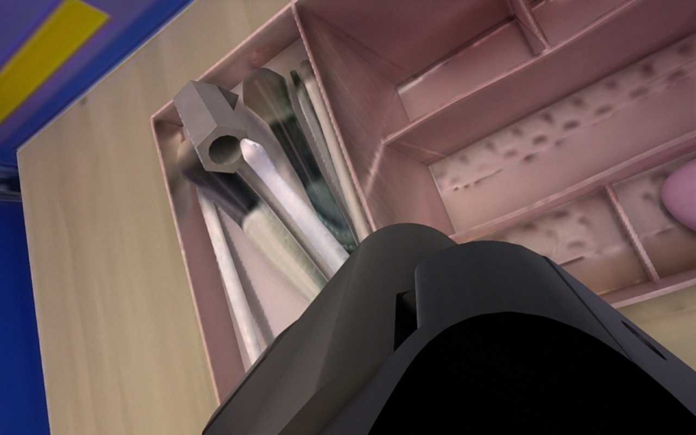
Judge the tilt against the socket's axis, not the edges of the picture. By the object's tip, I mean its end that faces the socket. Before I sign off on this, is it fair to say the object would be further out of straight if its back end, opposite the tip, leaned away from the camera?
Yes
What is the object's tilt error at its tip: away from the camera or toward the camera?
The tip is off by 9° toward the camera.
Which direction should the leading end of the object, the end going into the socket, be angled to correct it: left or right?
right
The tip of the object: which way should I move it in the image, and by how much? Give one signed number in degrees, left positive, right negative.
-4°
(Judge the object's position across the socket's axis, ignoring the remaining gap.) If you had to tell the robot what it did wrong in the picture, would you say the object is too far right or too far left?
I'd say it's too far right.
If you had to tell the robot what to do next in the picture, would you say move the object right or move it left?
I'd say move it left.
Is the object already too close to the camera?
Yes
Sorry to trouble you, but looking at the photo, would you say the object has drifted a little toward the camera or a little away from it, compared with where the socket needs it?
toward
